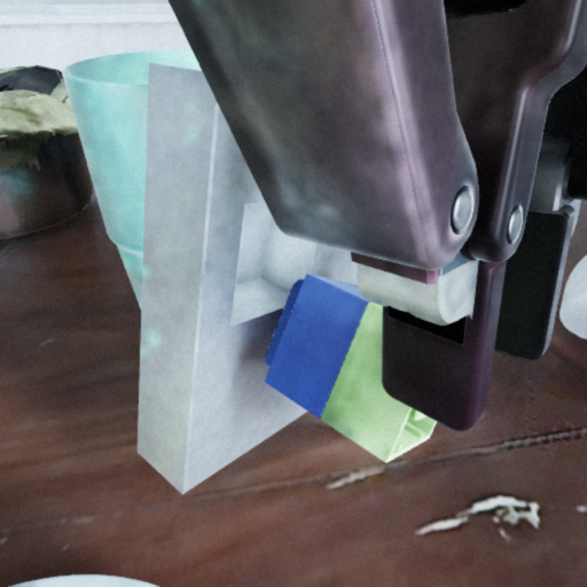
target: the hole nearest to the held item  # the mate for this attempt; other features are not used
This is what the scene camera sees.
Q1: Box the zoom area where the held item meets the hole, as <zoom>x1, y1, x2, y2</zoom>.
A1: <zoom>180, 200, 520, 540</zoom>
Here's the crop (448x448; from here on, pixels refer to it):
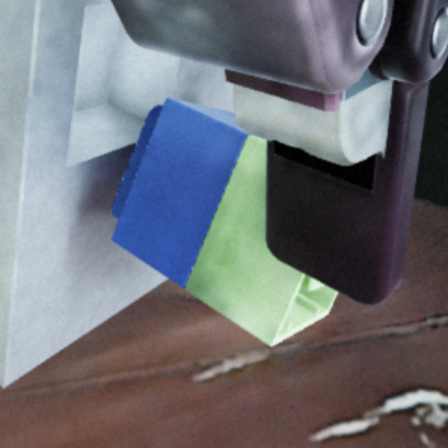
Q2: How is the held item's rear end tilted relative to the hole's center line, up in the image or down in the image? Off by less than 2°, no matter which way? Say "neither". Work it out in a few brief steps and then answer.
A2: Leading end at (162, 163)
20 mm back along its center line: (235, 202)
If it were straight, that would be at (235, 201)
The difference has a component of 1.7 px down in the image
At about 4.77 px/mm, that's 1.7 / 4.77 = 0.4 mm
Its rear end leans asin(0.4 / 20) = 1° that way, so its leading end points up in the image
Final answer: neither
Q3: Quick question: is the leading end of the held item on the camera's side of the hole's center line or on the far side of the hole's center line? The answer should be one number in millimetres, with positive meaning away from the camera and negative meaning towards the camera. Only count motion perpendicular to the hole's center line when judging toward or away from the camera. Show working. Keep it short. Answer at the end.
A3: Leading end at (162, 163), hole at (131, 77)
Gap along the axis ≈ 8.6 mm
Pushed straight in, it lands at (133, 148)
Its miss has a component of 32.0 px away from the camera
Scale that way ≈ 2.5 px/mm
Offset = 32.0 / 2.5 = 12.8 mm
Final answer: 12.8
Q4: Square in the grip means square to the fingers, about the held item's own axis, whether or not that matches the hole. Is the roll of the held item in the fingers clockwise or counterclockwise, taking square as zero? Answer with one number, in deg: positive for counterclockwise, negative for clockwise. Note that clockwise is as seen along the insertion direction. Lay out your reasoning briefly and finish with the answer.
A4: Across its leading end, its midline runs from (141, 215) to (183, 108)
Square in the fingers, that would run from (158, 208) to (165, 112)
So it's rolled about 29° clockwise
Final answer: -29
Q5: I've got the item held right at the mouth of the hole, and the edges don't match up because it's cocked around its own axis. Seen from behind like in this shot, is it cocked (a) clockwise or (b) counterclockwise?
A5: a
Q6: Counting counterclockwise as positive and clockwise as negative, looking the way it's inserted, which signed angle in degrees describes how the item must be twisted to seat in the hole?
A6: 18°
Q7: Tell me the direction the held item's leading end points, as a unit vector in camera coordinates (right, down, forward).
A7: [-0.75, -0.38, 0.54]
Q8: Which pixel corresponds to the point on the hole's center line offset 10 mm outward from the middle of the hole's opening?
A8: (167, 93)
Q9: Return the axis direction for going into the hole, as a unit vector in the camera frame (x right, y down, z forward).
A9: [-0.76, -0.36, 0.54]
